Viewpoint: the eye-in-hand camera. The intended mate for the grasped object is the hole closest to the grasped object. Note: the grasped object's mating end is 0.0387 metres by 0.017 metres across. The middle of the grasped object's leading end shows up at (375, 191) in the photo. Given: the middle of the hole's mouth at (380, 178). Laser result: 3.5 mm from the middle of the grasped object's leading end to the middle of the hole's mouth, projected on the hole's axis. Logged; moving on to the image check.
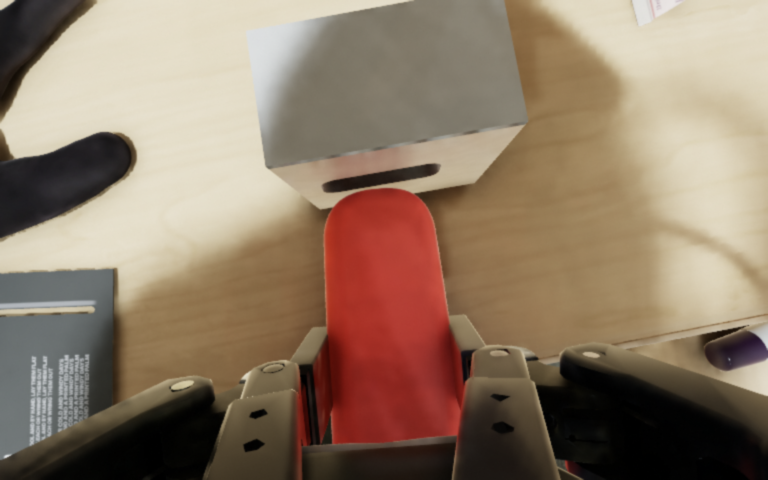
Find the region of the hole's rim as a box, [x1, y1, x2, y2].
[321, 163, 440, 192]
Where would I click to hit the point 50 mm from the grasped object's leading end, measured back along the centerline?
(389, 342)
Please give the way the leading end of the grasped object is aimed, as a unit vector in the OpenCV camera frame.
[-0.10, -0.99, 0.08]
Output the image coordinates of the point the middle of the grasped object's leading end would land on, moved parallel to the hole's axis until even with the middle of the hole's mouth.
(373, 181)
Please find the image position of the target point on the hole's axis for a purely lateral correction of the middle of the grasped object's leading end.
(382, 189)
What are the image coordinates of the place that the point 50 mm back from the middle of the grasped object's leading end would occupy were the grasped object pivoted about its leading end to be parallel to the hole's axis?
(400, 340)
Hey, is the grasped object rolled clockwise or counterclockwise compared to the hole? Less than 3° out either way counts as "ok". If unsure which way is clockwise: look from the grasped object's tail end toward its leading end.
ok
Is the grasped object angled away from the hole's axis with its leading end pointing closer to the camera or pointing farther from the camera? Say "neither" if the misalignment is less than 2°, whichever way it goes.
neither
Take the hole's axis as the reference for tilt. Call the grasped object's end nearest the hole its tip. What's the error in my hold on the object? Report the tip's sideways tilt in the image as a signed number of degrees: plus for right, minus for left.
4°
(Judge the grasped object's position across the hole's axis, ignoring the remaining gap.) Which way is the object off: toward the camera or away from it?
Away from the camera, 2 mm.
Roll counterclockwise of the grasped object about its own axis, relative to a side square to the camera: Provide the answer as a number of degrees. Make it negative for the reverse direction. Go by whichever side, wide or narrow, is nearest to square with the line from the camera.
3
